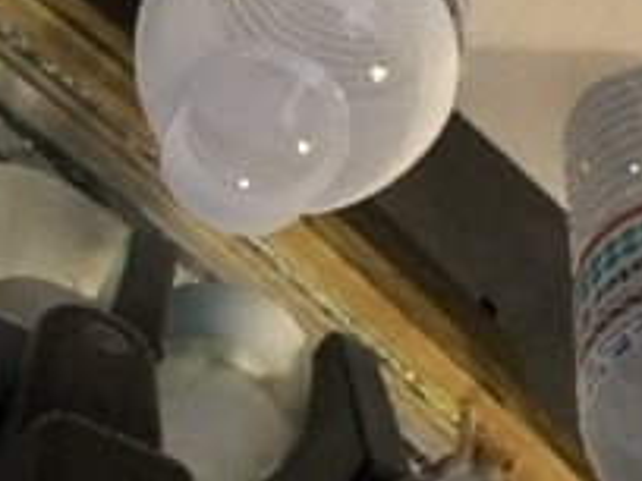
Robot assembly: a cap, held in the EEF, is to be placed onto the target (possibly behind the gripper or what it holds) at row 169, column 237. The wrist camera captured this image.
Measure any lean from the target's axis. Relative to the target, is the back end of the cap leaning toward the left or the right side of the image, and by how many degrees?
Toward the right side, 4 degrees

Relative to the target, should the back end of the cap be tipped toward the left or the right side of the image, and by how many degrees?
Toward the left side, 4 degrees

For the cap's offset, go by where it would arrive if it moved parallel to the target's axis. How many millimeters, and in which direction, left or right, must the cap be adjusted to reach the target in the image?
8.3 mm, left

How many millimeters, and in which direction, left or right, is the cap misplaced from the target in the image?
8.3 mm, right

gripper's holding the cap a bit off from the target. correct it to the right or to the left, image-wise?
to the left

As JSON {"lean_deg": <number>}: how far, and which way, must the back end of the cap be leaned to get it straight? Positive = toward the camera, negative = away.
{"lean_deg": -5}

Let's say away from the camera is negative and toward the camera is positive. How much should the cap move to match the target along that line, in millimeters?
+15.7 mm
